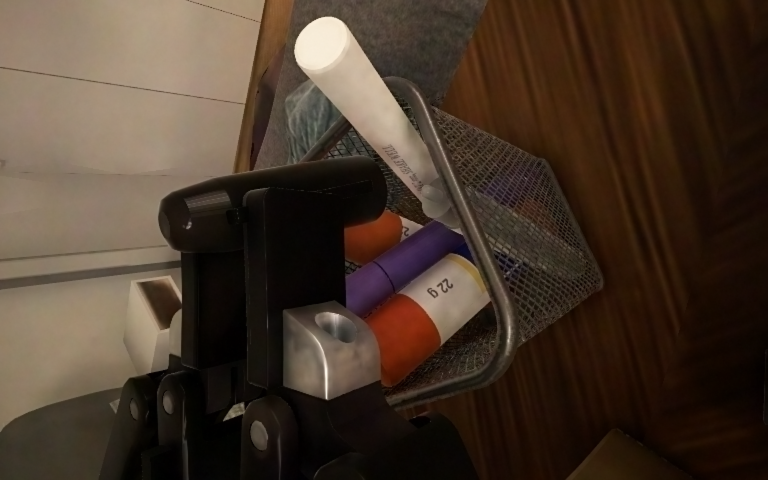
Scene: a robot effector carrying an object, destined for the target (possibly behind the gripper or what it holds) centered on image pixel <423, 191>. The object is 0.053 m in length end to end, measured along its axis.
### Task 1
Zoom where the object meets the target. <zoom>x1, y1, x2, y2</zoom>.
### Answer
<zoom>290, 110, 430, 250</zoom>
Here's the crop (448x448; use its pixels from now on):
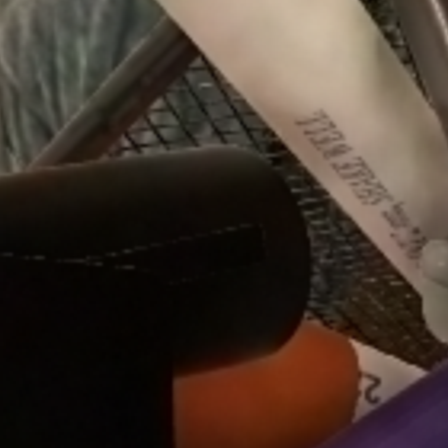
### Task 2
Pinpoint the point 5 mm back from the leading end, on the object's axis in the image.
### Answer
[190, 262]
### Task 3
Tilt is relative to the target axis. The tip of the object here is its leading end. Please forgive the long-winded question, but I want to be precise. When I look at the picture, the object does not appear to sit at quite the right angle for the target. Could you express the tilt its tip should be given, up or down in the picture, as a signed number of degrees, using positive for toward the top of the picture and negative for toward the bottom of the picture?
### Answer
-8°
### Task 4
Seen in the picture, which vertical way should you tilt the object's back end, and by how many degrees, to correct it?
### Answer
Up, 8°
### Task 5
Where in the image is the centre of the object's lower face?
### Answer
[233, 254]
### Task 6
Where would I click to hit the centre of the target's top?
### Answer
[427, 260]
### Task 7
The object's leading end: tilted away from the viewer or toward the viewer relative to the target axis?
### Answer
away
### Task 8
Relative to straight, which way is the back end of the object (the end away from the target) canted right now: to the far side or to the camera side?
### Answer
Camera side
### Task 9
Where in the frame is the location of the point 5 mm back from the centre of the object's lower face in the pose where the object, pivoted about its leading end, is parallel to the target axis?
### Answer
[187, 253]
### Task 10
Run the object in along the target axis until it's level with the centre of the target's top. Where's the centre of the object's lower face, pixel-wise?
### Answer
[429, 259]
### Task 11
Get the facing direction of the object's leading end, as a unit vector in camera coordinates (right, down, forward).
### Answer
[0.68, -0.21, 0.70]
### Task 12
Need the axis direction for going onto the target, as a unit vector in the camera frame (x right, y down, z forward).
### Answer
[0.73, -0.06, 0.68]
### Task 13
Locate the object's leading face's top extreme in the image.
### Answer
[223, 143]
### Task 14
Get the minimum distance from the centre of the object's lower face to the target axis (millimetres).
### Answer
0.2 mm
